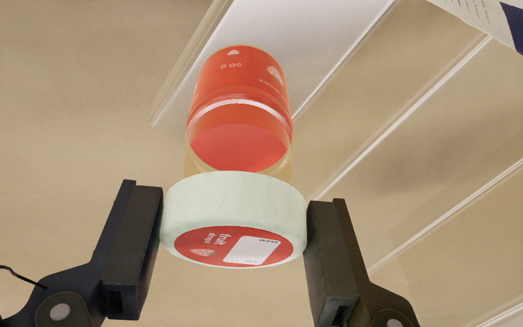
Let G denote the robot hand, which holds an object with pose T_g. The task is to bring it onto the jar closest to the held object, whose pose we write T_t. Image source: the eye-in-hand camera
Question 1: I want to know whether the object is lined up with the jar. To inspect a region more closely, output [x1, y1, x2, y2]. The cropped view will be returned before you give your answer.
[100, 67, 360, 327]
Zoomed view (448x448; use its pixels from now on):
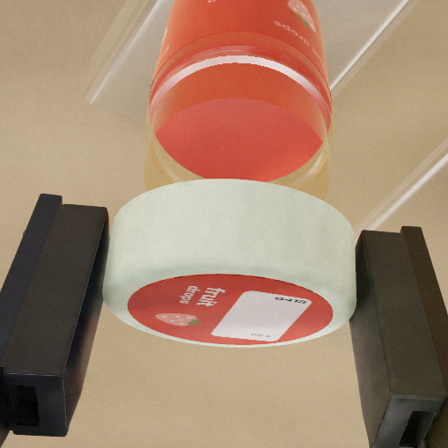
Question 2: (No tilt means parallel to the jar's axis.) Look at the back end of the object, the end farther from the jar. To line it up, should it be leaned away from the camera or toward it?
Toward it
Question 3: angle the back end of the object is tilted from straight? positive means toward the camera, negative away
-20°
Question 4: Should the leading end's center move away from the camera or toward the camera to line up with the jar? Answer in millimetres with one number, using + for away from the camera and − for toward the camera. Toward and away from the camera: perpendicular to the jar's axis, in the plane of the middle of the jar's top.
-2
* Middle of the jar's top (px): [237, 178]
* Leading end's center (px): [234, 238]
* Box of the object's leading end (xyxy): [112, 177, 354, 283]
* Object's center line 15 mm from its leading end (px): [230, 300]
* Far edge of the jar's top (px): [233, 245]
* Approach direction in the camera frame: [-0.01, -0.61, 0.79]
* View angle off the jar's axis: 39°
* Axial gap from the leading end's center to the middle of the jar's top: 19 mm
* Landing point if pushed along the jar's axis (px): [237, 185]
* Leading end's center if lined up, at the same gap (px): [234, 231]
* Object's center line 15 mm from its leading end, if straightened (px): [231, 288]
